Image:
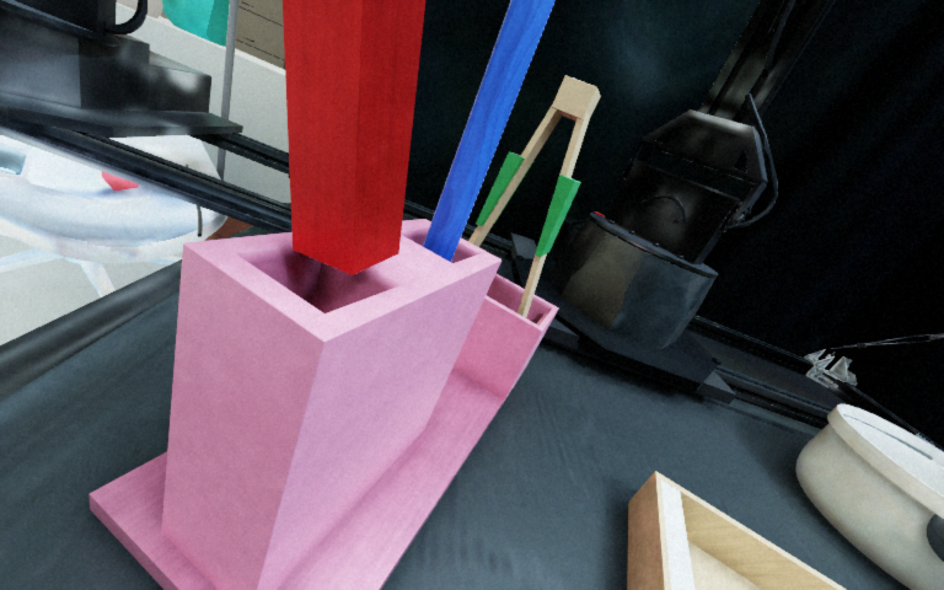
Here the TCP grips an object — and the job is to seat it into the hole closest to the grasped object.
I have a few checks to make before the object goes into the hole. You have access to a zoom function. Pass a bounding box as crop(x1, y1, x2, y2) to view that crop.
crop(140, 0, 580, 440)
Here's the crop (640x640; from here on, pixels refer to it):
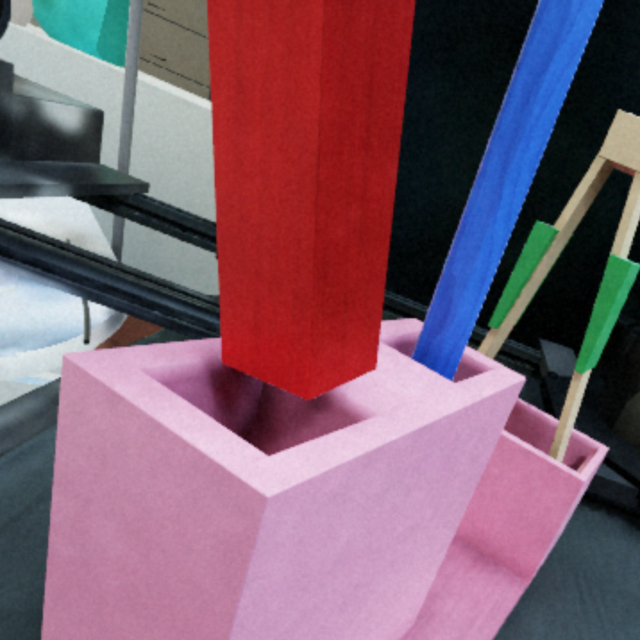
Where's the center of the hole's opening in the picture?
(269, 393)
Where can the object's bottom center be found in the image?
(303, 367)
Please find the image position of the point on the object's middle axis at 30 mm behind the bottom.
(311, 131)
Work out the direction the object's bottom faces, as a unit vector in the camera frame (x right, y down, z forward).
[-0.19, 0.86, 0.47]
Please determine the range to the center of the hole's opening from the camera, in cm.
8.2 cm
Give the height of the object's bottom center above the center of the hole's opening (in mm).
4.6 mm
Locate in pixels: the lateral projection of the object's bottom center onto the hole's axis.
(276, 364)
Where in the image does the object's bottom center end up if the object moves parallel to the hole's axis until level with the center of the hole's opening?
(295, 395)
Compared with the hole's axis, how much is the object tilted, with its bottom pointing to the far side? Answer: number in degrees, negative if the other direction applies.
+1.4
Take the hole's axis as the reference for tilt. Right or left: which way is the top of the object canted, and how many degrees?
Left, 11.4 degrees
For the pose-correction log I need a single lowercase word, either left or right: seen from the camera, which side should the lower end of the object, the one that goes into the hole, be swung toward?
left
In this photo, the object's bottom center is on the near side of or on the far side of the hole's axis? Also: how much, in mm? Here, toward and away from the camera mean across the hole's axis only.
Far side, 1.4 mm
